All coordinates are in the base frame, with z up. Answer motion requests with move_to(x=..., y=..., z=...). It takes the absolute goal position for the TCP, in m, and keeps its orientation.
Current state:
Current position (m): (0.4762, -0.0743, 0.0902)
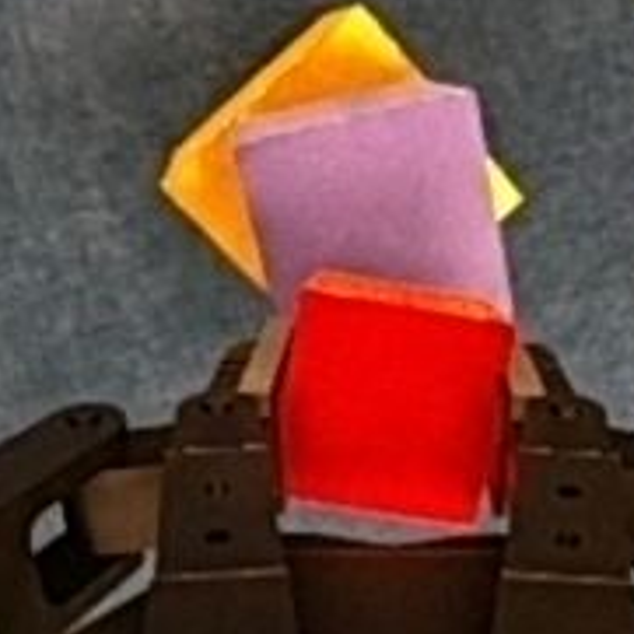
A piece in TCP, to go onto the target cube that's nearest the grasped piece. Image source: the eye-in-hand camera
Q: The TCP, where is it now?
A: (0.4762, -0.0743, 0.0902)
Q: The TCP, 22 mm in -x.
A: move_to(x=0.4542, y=-0.0743, z=0.0902)
